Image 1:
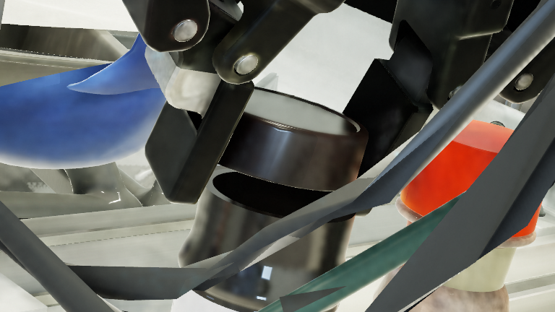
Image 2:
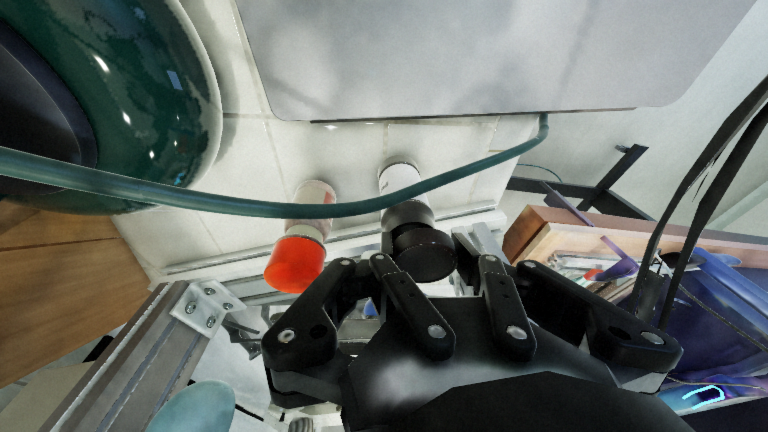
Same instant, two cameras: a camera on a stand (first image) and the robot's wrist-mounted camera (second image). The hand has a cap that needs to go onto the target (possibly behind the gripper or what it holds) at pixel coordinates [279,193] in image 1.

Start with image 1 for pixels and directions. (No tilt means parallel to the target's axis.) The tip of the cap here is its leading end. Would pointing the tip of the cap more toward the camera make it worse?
Yes

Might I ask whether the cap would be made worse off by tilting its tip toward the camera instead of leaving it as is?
Yes

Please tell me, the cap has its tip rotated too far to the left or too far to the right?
Too far to the left.

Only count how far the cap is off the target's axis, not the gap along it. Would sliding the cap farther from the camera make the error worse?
No

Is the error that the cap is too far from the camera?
No

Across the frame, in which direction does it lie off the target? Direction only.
left
